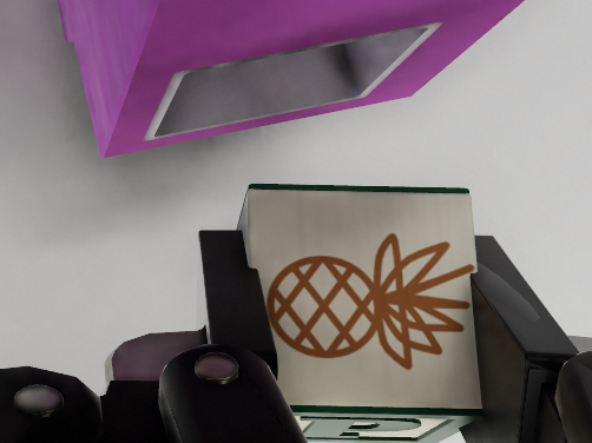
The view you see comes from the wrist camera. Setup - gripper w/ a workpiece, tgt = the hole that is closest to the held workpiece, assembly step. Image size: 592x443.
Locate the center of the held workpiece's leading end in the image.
(342, 217)

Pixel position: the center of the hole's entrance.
(281, 86)

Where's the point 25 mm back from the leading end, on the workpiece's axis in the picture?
(349, 395)

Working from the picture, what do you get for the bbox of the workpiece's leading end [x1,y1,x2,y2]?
[231, 182, 471, 247]

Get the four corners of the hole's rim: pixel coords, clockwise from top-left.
(185, 73), (429, 27), (358, 96), (153, 137)

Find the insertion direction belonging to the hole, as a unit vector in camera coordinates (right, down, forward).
[-0.22, -0.95, 0.24]

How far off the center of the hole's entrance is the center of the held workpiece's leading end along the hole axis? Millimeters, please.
20 mm

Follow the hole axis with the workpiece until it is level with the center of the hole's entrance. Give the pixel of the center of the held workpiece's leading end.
(306, 87)

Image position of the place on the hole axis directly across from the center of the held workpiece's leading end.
(316, 220)

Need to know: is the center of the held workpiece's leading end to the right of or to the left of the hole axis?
Right

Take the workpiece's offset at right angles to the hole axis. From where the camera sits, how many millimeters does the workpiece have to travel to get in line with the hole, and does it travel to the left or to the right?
4 mm, to the left

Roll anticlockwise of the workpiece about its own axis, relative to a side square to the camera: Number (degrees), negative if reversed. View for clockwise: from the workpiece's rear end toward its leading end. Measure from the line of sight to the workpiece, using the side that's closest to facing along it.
-10

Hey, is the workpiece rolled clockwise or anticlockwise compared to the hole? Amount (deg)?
Anticlockwise, 5 deg

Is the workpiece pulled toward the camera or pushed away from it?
pushed

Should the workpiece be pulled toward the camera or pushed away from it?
pulled

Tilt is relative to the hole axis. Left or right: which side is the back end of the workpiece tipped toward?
Left

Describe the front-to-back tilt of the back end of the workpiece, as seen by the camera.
Leaning toward the camera
